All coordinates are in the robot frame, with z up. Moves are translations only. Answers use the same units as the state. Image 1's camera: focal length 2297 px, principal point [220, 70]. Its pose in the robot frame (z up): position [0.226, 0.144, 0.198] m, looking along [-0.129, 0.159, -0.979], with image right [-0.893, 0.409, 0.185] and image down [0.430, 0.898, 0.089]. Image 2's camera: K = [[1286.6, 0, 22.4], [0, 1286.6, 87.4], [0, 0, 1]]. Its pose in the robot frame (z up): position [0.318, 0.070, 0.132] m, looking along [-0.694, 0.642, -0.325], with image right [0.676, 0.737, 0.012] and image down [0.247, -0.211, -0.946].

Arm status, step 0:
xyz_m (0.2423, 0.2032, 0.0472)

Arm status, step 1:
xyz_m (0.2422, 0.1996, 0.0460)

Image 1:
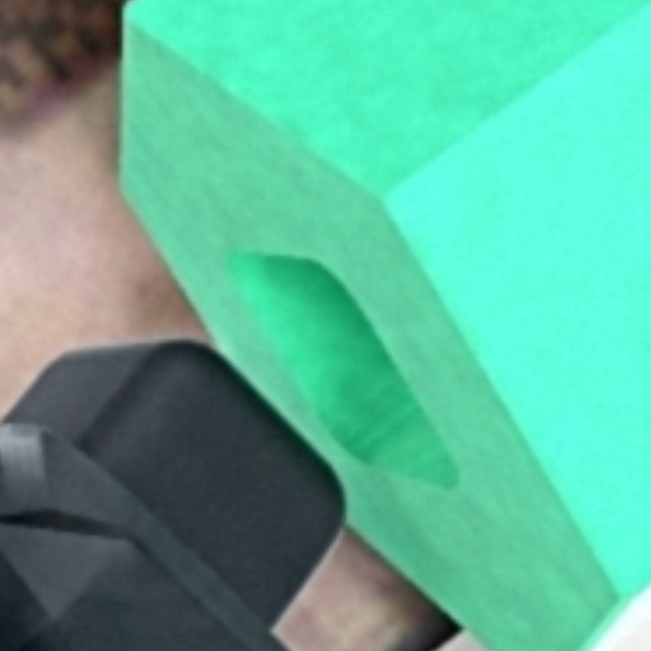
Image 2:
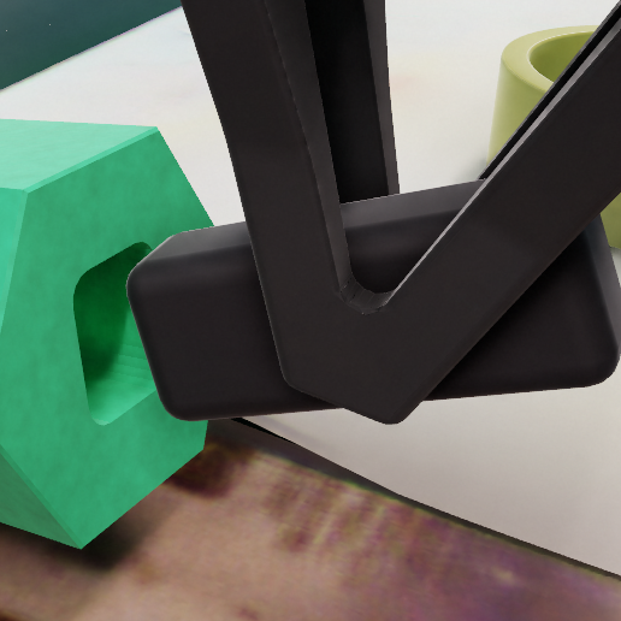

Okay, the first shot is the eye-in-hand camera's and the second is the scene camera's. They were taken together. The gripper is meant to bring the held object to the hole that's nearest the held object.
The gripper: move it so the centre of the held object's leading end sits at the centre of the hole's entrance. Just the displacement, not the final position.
(-0.0097, 0.0029, -0.0060)

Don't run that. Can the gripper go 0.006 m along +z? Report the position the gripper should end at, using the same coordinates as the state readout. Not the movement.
(0.2422, 0.1996, 0.0520)
